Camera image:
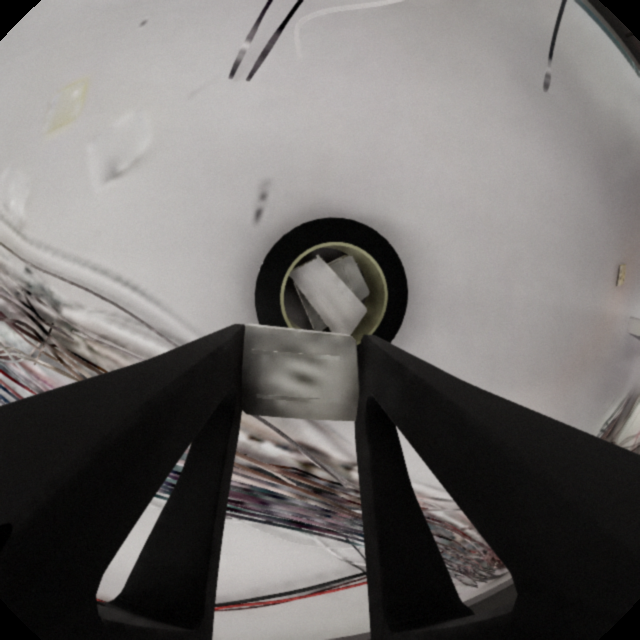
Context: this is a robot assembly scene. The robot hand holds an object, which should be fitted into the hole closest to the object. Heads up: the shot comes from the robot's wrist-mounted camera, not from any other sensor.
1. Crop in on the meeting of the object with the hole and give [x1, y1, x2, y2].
[130, 190, 450, 510]
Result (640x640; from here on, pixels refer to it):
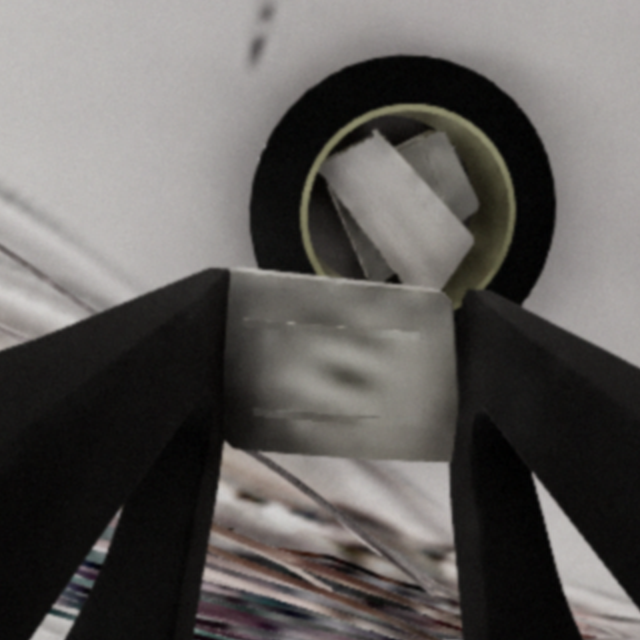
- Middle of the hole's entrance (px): x=412, y=215
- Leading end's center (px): x=342, y=358
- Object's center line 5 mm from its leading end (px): x=343, y=366
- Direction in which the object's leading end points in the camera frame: [-0.09, -0.02, 1.00]
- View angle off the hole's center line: 16°
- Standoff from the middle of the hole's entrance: 32.1 mm
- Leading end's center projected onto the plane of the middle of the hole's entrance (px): x=320, y=292
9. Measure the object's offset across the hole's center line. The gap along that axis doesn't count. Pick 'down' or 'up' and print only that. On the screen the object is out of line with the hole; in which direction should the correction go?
up
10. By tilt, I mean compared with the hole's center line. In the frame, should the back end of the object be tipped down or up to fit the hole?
down
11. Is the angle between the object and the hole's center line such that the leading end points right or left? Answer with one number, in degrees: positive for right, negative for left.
5
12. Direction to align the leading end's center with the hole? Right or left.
Right
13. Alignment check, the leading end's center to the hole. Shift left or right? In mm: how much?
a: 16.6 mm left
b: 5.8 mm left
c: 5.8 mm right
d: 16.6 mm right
d
